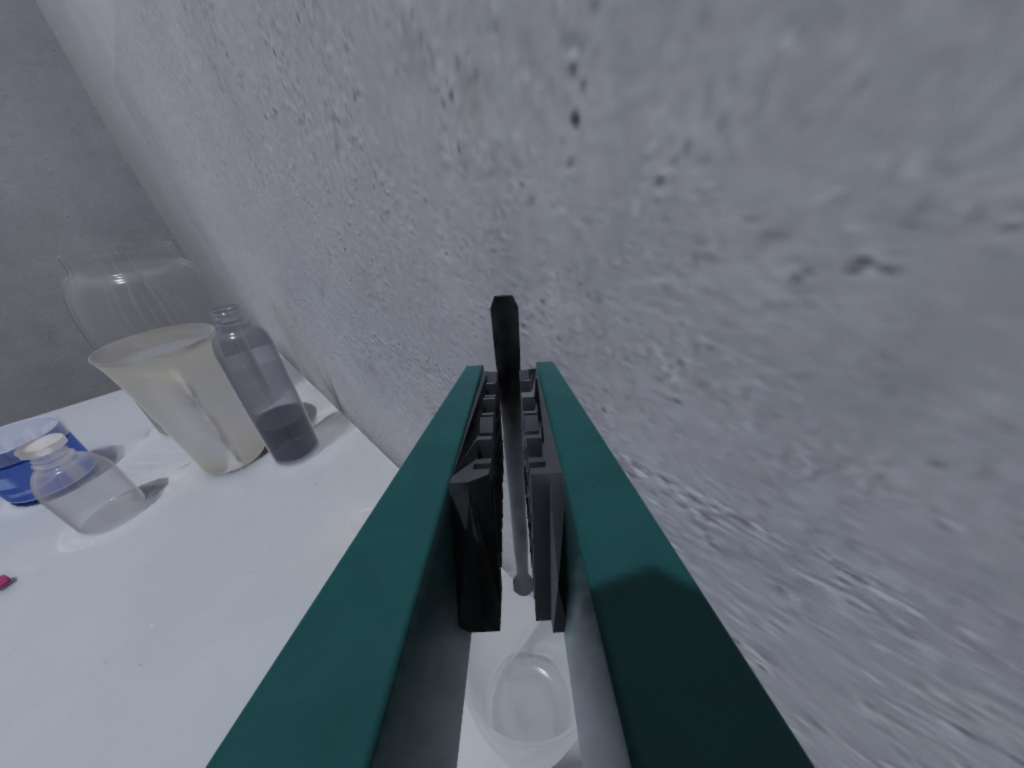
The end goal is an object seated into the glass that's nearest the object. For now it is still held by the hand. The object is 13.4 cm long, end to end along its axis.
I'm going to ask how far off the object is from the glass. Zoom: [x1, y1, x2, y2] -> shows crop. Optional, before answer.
[360, 388, 740, 768]
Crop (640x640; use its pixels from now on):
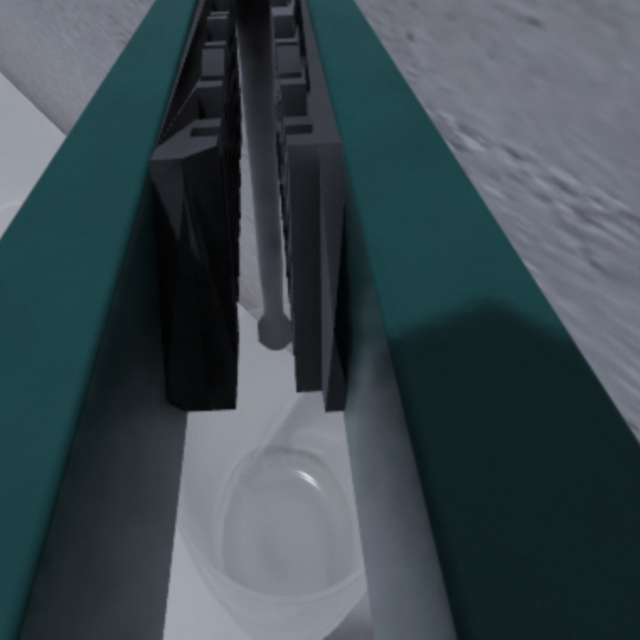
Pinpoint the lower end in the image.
(276, 348)
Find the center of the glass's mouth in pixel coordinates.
(283, 427)
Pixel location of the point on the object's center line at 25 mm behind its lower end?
(272, 299)
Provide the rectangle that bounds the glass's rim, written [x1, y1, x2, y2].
[166, 310, 402, 594]
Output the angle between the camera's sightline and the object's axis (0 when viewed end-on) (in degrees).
23
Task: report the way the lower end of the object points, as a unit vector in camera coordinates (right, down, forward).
[0.05, 0.82, 0.57]
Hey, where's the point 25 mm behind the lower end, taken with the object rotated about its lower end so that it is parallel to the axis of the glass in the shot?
(273, 295)
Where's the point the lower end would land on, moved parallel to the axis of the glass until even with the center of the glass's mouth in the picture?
(279, 405)
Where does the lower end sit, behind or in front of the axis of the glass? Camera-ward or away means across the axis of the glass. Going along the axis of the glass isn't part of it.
behind
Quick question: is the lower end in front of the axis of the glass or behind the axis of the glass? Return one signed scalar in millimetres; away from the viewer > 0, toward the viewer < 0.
5.5
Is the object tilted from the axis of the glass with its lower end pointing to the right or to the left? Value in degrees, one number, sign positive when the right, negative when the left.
0
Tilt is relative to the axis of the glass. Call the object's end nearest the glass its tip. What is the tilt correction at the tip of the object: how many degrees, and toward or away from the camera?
2° toward the camera
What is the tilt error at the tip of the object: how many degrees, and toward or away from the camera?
2° away from the camera
